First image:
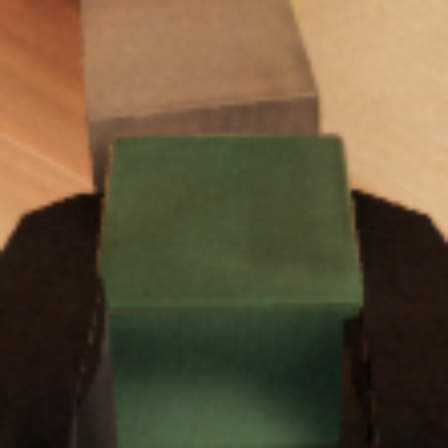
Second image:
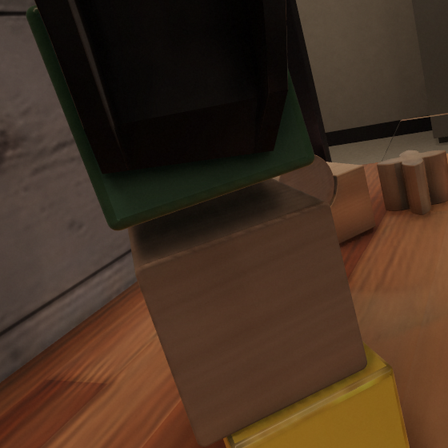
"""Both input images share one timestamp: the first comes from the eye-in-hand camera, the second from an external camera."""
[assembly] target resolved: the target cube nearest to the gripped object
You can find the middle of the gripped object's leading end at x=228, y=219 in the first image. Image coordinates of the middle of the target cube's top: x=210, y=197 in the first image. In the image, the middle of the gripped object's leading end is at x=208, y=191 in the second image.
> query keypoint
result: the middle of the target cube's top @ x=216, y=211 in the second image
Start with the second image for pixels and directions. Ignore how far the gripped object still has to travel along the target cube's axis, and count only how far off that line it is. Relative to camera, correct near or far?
Far

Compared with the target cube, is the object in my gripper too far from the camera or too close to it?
It's too close to the camera.

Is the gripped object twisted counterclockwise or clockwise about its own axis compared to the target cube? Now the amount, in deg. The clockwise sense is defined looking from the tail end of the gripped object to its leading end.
Clockwise, 1.8°
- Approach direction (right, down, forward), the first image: [-0.13, -0.45, 0.89]
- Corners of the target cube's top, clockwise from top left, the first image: x=85, y=120, x=322, y=94, x=323, y=268, x=104, y=295
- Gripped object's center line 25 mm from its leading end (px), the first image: x=229, y=377
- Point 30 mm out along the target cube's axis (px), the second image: x=160, y=25
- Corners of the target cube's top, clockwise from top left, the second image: x=124, y=219, x=269, y=173, x=330, y=199, x=131, y=269
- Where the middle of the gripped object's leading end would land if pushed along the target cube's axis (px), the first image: x=224, y=198
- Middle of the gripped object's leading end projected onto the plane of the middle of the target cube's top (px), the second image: x=216, y=214

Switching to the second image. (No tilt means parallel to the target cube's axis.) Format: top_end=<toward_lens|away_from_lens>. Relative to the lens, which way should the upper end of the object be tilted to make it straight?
top_end=toward_lens

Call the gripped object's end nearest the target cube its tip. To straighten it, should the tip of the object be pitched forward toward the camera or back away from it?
The tip should be pitched back away from the camera.
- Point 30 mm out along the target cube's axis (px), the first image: x=240, y=377

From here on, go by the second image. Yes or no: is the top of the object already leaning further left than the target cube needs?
yes
